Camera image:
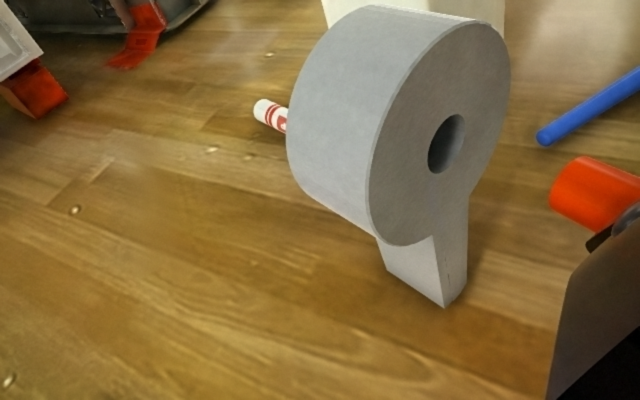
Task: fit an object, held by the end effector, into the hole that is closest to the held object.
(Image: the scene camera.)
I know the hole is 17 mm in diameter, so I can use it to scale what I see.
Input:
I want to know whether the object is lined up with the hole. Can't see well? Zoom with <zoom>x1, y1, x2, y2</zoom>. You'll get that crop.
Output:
<zoom>290, 0, 640, 350</zoom>
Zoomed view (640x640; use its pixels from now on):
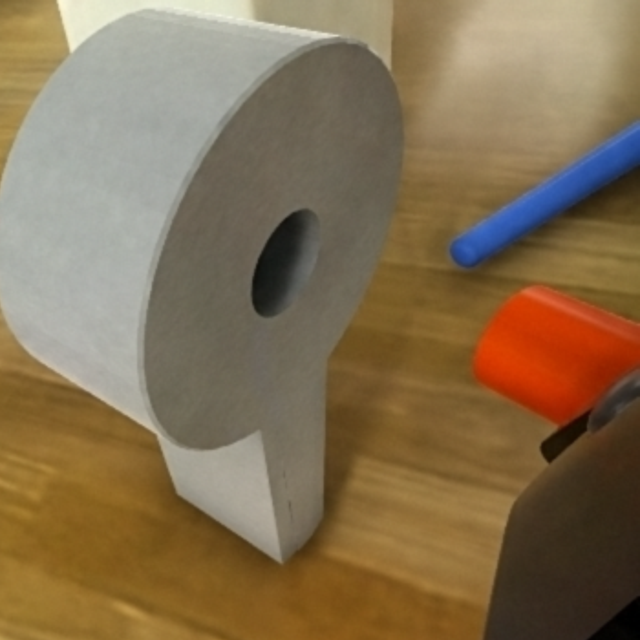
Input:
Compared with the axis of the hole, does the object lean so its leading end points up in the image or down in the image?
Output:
Up
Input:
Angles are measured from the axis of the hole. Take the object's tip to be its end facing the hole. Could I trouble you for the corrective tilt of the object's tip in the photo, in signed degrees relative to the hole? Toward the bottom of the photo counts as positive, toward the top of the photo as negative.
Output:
+4.3°
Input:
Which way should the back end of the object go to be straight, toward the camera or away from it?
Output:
Away from the camera, by 11.8°.
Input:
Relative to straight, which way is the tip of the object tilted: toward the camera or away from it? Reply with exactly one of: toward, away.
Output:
away
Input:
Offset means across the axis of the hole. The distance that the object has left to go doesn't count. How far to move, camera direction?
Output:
5 mm toward the camera.
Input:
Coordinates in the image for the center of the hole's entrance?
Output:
(287, 264)
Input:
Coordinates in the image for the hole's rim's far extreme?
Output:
(311, 273)
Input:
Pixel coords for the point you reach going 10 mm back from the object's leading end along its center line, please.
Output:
(587, 371)
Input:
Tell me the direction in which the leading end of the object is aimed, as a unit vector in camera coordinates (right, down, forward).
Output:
[-0.49, -0.45, 0.75]
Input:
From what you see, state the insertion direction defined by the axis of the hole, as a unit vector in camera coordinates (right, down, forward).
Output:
[-0.66, -0.41, 0.63]
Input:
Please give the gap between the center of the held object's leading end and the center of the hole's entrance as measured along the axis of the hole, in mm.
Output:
31 mm
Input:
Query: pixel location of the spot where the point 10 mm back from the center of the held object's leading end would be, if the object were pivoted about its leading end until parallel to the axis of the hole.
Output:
(595, 368)
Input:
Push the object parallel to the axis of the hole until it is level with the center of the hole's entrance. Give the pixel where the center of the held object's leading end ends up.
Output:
(306, 258)
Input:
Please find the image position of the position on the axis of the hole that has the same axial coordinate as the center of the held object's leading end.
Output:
(495, 346)
